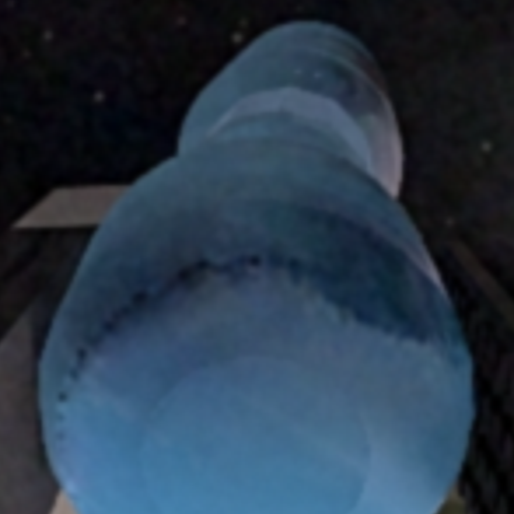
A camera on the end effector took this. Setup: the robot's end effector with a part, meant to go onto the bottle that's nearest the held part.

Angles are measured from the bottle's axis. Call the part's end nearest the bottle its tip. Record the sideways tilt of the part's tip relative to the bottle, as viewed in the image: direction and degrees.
Left, 5°
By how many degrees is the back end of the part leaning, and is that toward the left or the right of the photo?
5°, toward the right.
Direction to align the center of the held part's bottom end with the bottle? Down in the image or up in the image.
Down
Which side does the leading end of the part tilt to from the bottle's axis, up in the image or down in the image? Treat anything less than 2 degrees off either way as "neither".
neither
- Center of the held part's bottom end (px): (257, 313)
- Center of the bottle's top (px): (276, 208)
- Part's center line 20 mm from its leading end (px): (256, 393)
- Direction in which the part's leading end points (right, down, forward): [0.00, -0.50, 0.86]
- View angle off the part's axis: 21 degrees
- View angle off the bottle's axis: 15 degrees
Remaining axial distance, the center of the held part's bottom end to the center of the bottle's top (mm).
Unclear when looking along the axis: roughly 55 to 73 mm. A look from the side would settle it.
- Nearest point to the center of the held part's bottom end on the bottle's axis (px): (237, 345)
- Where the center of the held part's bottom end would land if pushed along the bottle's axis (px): (290, 186)
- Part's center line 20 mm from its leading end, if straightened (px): (237, 390)
